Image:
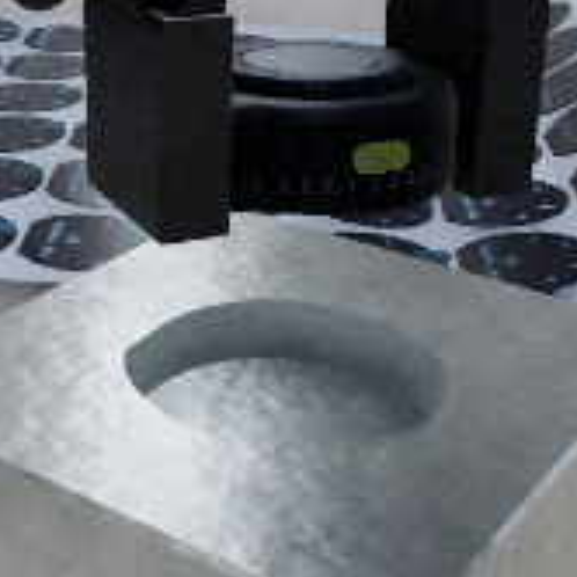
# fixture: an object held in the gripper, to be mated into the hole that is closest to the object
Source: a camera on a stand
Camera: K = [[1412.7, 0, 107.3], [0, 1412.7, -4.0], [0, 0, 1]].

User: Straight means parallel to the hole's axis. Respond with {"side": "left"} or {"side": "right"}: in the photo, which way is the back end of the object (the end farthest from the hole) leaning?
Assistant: {"side": "left"}
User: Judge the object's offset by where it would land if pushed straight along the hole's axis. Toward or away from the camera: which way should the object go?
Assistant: Toward the camera
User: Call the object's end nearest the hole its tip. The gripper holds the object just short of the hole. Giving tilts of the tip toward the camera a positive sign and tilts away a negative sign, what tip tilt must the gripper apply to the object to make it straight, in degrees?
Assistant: -2.2°
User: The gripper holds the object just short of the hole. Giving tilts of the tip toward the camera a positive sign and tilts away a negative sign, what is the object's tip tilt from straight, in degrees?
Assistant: +2.2°
